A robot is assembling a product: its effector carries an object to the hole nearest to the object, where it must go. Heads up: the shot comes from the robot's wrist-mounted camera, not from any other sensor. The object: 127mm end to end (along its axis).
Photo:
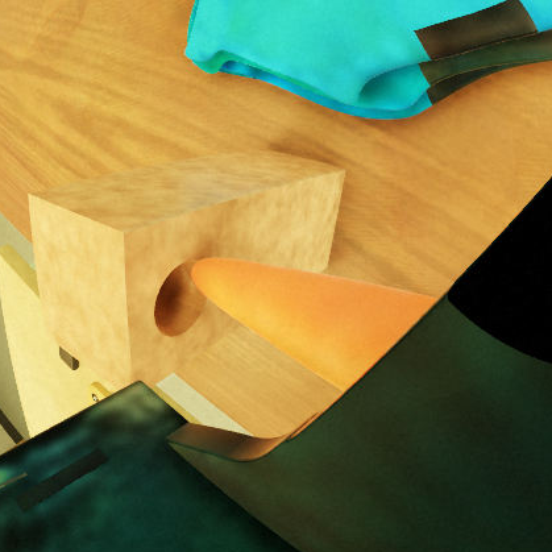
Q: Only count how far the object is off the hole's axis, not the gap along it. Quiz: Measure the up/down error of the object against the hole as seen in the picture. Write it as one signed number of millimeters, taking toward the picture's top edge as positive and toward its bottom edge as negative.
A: +7.4 mm
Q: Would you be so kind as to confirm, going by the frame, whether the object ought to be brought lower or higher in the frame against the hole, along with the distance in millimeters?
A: Lower, 7.4 mm
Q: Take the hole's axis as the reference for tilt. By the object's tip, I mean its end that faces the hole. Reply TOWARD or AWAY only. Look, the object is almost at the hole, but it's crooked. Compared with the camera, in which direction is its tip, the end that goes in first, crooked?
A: TOWARD
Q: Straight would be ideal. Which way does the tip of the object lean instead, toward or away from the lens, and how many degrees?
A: Toward the lens, 3°
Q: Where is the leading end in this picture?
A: (194, 269)
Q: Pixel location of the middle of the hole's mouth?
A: (183, 299)
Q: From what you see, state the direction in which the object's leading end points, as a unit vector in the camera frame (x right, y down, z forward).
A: [-0.88, -0.36, 0.31]
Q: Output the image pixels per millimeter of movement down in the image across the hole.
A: 4.3
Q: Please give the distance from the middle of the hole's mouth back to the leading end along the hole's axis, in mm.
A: 0.0
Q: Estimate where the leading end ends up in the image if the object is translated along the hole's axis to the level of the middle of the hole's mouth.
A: (194, 268)
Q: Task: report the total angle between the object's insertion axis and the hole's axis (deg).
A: 3
